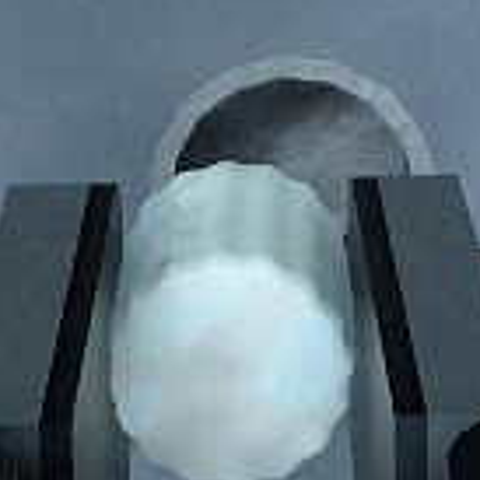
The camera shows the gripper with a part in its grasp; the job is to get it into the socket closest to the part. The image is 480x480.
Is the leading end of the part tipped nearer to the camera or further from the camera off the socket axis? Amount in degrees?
4.2 degrees further
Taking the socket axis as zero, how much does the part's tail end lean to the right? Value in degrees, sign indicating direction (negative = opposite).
0.5
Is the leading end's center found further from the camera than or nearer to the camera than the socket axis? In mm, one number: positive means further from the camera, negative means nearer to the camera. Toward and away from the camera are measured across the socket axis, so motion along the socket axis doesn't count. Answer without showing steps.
0
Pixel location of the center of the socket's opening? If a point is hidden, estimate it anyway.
[292, 192]
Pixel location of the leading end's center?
[235, 269]
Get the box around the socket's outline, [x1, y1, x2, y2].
[172, 78, 412, 303]
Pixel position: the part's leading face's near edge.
[239, 157]
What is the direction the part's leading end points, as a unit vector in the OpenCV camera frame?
[0.00, -0.16, 0.99]
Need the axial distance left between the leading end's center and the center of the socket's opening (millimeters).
14
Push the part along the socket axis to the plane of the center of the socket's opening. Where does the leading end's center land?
[241, 188]
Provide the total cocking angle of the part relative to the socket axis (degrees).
4.2
